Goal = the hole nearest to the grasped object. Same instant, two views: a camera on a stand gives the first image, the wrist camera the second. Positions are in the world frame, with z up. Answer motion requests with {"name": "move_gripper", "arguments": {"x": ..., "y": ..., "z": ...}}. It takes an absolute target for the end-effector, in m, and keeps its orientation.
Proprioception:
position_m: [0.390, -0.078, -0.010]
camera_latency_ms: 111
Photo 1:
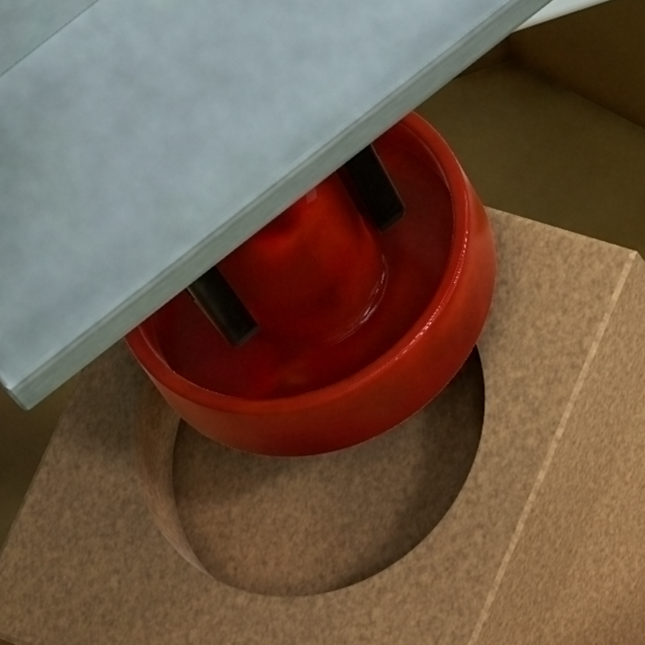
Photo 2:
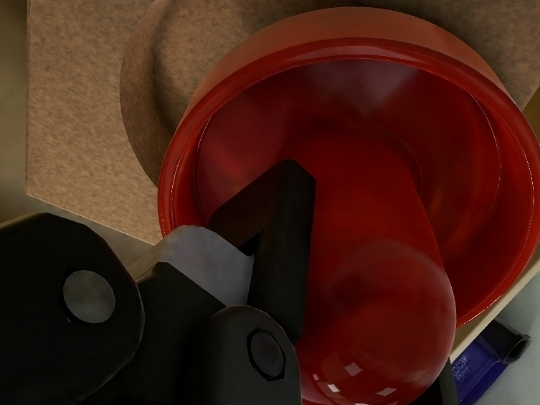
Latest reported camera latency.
111 ms
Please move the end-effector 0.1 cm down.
{"name": "move_gripper", "arguments": {"x": 0.390, "y": -0.078, "z": -0.011}}
